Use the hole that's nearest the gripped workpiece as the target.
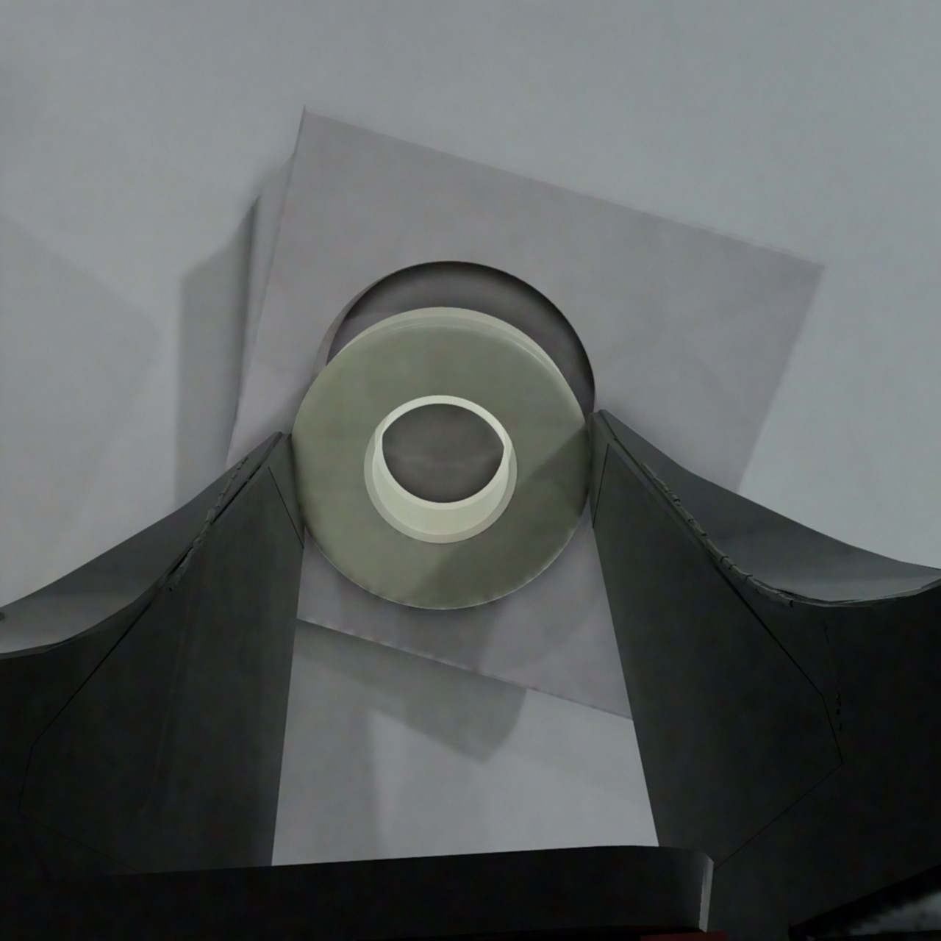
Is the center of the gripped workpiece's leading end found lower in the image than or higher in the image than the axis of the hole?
Lower
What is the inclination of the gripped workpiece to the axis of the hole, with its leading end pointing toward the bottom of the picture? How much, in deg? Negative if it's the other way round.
1
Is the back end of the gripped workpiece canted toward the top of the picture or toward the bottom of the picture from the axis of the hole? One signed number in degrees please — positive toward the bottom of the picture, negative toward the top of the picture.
-1
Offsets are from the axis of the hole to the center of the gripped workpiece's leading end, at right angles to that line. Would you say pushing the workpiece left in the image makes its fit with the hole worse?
Yes
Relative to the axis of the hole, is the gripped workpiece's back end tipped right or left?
Right
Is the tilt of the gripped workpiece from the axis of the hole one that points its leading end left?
Yes
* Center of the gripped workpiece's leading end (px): (443, 444)
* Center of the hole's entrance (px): (450, 408)
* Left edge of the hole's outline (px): (309, 406)
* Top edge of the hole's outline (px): (450, 260)
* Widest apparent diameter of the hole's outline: 290 px
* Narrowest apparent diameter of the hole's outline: 280 px
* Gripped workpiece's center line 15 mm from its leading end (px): (440, 466)
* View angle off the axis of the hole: 14°
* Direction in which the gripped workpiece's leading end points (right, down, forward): [0.00, -0.26, 0.97]
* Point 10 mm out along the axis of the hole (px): (444, 421)
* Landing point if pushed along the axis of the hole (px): (445, 439)
